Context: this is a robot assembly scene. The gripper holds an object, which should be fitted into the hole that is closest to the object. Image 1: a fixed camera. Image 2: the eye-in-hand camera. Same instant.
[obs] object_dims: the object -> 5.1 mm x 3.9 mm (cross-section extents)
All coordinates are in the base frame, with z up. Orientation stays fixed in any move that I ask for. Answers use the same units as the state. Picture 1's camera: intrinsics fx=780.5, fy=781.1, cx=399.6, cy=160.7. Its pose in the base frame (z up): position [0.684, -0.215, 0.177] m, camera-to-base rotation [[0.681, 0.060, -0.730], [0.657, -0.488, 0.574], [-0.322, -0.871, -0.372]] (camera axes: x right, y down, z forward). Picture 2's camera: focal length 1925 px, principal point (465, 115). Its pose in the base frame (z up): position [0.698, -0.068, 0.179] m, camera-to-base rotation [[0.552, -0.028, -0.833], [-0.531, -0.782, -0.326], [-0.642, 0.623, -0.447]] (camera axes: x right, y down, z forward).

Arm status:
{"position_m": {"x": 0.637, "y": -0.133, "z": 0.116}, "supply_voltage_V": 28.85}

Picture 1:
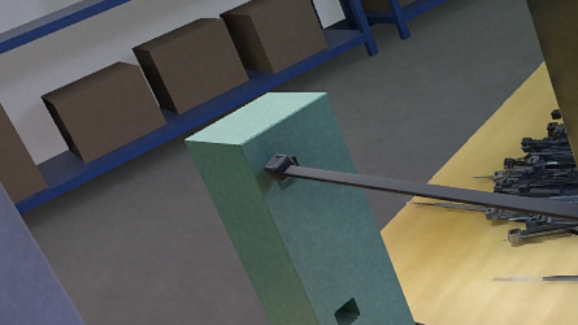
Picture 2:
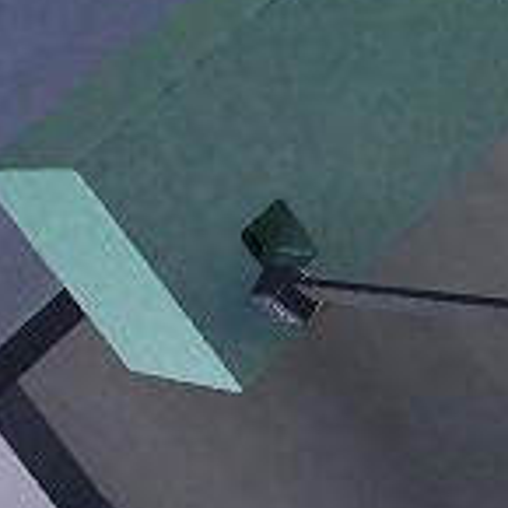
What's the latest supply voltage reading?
28.85 V
